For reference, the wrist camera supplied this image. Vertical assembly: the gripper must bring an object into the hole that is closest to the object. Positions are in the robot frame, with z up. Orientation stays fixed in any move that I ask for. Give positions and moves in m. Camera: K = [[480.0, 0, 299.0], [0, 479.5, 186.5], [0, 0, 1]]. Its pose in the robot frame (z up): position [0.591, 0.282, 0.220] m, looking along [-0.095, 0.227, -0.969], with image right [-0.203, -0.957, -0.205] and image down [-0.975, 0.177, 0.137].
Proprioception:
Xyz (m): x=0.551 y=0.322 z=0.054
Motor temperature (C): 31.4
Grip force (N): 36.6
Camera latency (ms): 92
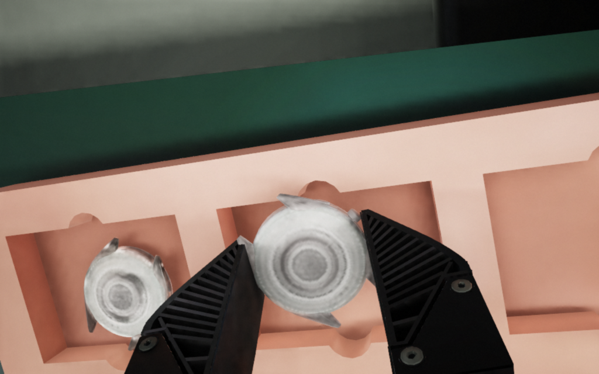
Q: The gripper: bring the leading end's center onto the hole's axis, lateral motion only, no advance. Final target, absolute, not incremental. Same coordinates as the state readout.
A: x=0.540 y=0.317 z=0.054
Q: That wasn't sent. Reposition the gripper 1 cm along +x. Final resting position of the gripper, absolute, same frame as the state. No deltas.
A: x=0.561 y=0.322 z=0.054
